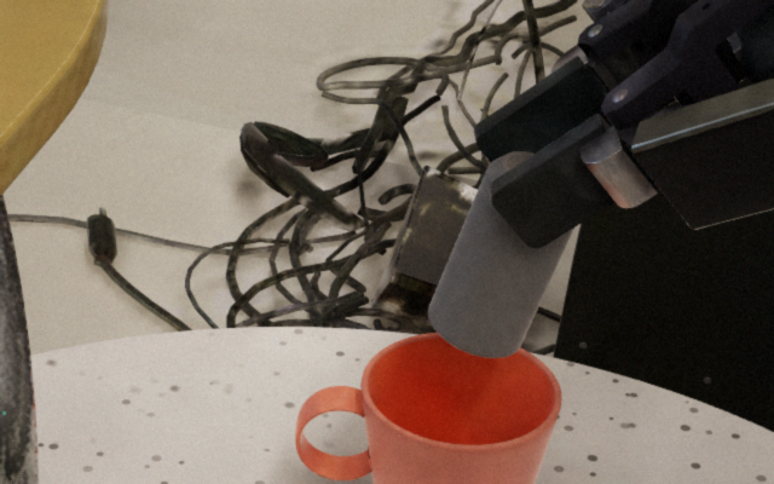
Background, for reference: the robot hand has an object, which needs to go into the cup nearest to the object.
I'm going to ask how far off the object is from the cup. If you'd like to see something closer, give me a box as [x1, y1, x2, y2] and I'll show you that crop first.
[280, 124, 640, 484]
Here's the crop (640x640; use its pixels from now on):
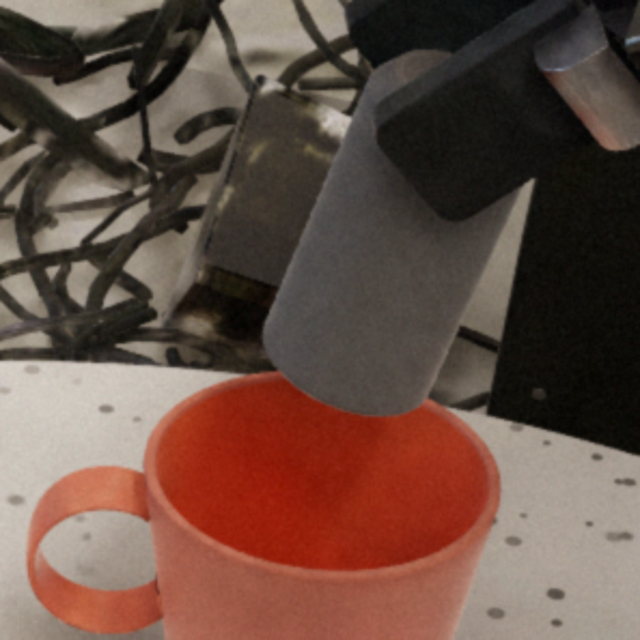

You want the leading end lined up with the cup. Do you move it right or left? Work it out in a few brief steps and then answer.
Leading end at (341, 370), cup at (322, 468)
Gap along the axis ≈ 20.4 mm
Pushed straight in, it lands at (330, 476)
Its miss has a component of 8.6 px right
Scale that way ≈ 6.27 px/mm
Offset = 8.6 / 6.27 = 1.4 mm
Answer: Left

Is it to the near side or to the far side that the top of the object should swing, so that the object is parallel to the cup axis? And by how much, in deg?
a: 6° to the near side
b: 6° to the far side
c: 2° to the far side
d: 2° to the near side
d

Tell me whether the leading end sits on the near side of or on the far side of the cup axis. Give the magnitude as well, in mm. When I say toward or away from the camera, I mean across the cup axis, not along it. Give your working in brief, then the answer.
Leading end at (341, 370), cup at (322, 468)
Gap along the axis ≈ 20.4 mm
Pushed straight in, it lands at (330, 476)
Its miss has a component of 6.5 px to the near side
Scale that way ≈ 3.6 px/mm
Offset = 6.5 / 3.6 = 1.8 mm
Answer: Near side, 1.8 mm

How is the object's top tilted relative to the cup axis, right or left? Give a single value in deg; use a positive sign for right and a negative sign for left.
15

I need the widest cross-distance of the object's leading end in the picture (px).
173 px

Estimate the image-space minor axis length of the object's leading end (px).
86 px

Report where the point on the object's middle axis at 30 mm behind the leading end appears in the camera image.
(409, 215)

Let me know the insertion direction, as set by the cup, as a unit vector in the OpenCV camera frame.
[-0.07, 0.85, 0.52]
